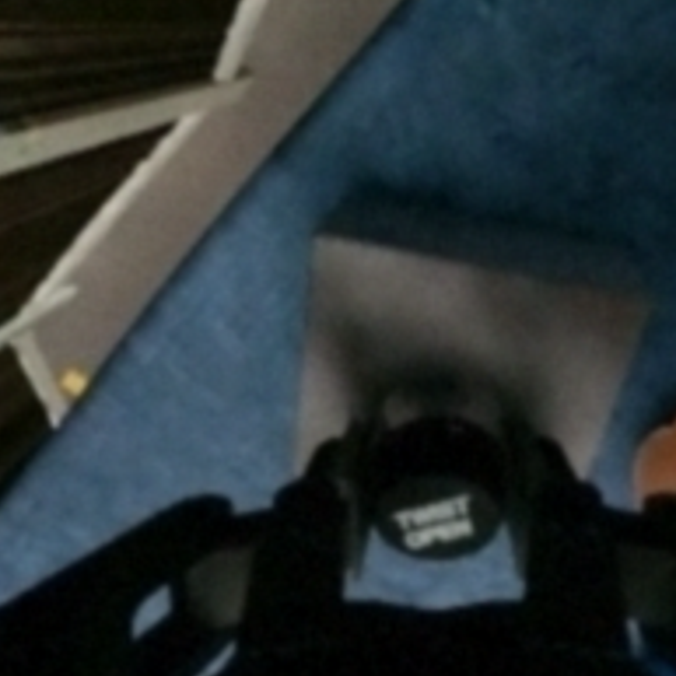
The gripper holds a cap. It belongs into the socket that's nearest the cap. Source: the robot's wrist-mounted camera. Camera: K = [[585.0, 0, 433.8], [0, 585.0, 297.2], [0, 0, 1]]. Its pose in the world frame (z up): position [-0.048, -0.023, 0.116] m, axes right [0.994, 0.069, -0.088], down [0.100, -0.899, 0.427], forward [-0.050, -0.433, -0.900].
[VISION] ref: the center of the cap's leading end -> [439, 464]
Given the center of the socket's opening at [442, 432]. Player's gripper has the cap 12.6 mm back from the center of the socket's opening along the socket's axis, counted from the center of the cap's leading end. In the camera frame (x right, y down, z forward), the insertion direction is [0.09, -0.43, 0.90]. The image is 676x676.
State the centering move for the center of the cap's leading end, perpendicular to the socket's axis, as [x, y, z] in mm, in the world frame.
[-0.2, 0.1, 0.0]
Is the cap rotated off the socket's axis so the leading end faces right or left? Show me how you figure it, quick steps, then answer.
Leading end at [439, 464]
10 mm back along its center line: [439, 496]
If it were straight, that would be at [436, 493]
The difference has a component of 3.5 px right
At about 4.22 px/mm, that's 3.5 / 4.22 = 0.8 mm
Its rear end leans asin(0.8 / 10) = 5° that way, so its leading end points left
Answer: Left
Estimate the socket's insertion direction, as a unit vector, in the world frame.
[0.00, 0.00, -1.00]
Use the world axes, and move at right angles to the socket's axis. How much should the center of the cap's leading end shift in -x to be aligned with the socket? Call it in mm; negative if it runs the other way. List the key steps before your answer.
Move right ≈ -0.2 mm, along [1.00, -0.02, 0.00]
Move away from the camera ≈ -0.1 mm, along [-0.02, -1.00, 0.00]
x: -0.2 × 1.0 + -0.1 × -0.02 = -0.2 mm
Answer: 0.2
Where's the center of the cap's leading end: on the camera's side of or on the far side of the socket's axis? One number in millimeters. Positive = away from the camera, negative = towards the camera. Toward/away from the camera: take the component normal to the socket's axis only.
0.1
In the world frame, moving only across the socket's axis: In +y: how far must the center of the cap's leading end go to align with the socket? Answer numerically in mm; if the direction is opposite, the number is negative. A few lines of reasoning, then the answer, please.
Move right ≈ -0.2 mm, along [1.00, -0.02, 0.00]
Move away from the camera ≈ -0.1 mm, along [-0.02, -1.00, 0.00]
y: -0.2 × -0.02 + -0.1 × -1.0 = 0.1 mm
Answer: 0.1
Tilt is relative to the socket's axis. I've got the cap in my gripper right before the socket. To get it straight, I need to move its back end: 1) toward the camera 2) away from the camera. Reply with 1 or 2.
1
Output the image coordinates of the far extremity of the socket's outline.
[436, 482]
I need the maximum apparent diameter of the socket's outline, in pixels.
130 px
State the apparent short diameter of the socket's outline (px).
104 px
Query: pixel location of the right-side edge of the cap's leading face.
[504, 469]
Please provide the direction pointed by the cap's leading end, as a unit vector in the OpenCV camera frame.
[0.01, -0.51, 0.86]
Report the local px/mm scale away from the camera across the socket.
2.9
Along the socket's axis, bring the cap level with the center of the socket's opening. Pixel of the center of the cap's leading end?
[443, 433]
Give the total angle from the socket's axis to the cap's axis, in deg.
7 degrees
